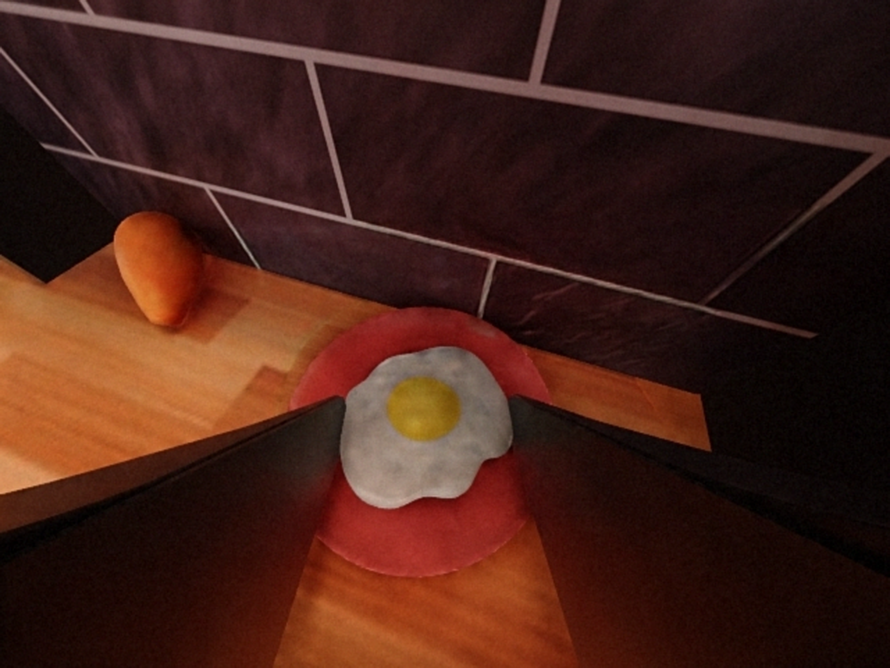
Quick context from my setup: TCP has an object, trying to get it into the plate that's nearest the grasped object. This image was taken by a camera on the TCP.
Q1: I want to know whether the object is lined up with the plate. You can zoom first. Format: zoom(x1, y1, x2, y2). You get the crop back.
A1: zoom(200, 208, 660, 668)
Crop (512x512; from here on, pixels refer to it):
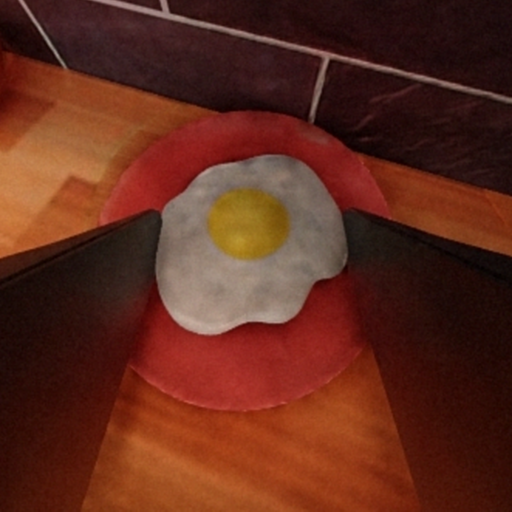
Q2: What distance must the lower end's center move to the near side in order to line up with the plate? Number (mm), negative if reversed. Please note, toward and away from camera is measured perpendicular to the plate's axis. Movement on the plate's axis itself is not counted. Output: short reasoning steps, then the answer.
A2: Lower end at [250, 231], plate at [251, 224]
Gap along the axis ≈ 4.6 mm
Pushed straight in, it lands at [250, 236]
Its miss has a component of 12.0 px to the near side
Scale that way ≈ 3.03 px/mm
Offset = 12.0 / 3.03 = 4.0 mm
=> -4.0
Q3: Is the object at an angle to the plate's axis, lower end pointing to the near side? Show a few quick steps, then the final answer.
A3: If it were straight, the object would be seen about 18° from end-on
It's seen about 26° from end-on
Its rear end leans 26 - 18 = 8° to the far side, so its lower end points to the near side
=> Yes
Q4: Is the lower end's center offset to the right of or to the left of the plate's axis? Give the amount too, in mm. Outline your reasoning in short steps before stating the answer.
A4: Lower end at [250, 231], plate at [251, 224]
Gap along the axis ≈ 4.6 mm
Pushed straight in, it lands at [250, 236]
Its miss has a component of 1.2 px left
Scale that way ≈ 3.09 px/mm
Offset = 1.2 / 3.09 = 0.4 mm
=> 0.4 mm left
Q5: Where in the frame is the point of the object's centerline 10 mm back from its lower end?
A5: [250, 215]
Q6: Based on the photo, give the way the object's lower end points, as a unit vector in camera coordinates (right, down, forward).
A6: [-0.04, 0.67, 0.74]
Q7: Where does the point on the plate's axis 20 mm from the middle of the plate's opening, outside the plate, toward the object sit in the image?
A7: [250, 199]
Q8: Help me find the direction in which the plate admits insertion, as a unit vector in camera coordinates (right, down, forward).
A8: [-0.04, 0.56, 0.83]
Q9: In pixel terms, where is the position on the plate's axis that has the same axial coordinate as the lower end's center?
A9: [251, 219]
